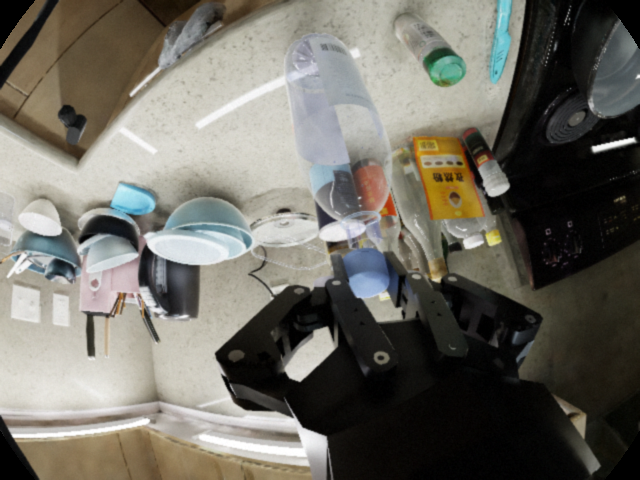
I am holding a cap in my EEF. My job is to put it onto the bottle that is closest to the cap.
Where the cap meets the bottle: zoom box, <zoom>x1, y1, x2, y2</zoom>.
<zoom>310, 210, 410, 310</zoom>
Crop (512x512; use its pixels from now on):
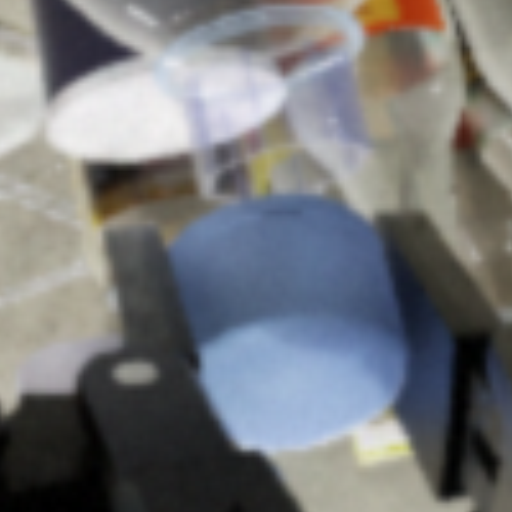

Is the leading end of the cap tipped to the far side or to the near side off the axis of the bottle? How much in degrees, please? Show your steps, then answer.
If it were straight, the cap would be seen about 77° from end-on
It's seen about 50° from end-on
Its back end leans 77 - 50 = 27° to the near side, so its leading end points to the far side
=> Far side, 27°

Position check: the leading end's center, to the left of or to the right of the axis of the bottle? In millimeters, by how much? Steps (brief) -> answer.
Leading end at (270, 273), bottle at (285, 173)
Gap along the axis ≈ 14.9 mm
Pushed straight on, it lands at (247, 166)
Its miss has a component of 35.6 px left
Scale that way ≈ 7.37 px/mm
Offset = 35.6 / 7.37 = 4.8 mm
=> Left, 4.8 mm

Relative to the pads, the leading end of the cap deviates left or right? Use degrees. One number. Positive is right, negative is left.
1

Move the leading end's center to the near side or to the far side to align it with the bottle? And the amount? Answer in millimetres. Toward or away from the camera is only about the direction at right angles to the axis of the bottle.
Hard to tell from this view: somewhere between 0.0 mm and 11.0 mm to the far side. A closer look or another angle would help.
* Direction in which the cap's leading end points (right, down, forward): [-0.04, -0.69, 0.72]
